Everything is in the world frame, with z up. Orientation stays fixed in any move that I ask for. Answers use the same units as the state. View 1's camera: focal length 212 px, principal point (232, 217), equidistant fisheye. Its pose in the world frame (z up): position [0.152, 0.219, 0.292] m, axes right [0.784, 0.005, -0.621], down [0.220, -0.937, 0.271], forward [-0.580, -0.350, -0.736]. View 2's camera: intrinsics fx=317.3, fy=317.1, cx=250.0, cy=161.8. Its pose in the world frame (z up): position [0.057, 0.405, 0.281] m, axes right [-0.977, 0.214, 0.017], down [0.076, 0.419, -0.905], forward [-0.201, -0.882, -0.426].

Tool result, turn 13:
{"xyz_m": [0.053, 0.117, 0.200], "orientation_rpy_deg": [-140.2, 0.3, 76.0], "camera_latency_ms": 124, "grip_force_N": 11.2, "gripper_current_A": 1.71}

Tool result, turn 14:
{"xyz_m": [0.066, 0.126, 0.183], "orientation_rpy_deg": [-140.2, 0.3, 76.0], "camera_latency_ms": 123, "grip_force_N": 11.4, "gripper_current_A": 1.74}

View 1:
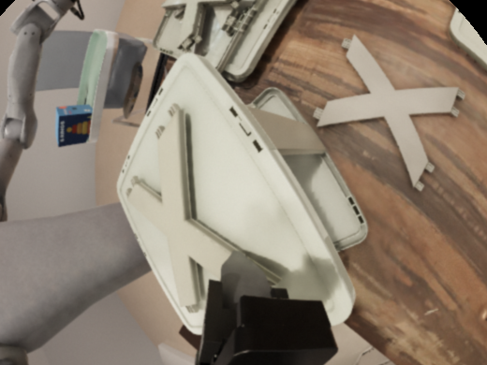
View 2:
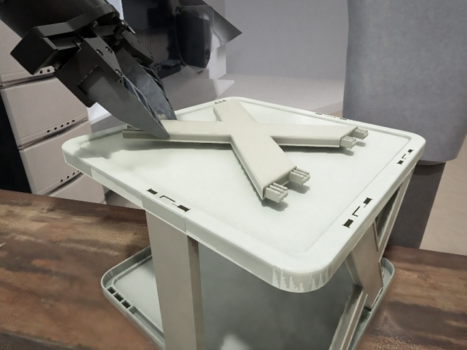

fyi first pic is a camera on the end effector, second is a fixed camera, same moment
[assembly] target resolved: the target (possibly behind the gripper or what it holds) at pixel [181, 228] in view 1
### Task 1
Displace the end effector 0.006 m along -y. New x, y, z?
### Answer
[0.066, 0.120, 0.183]
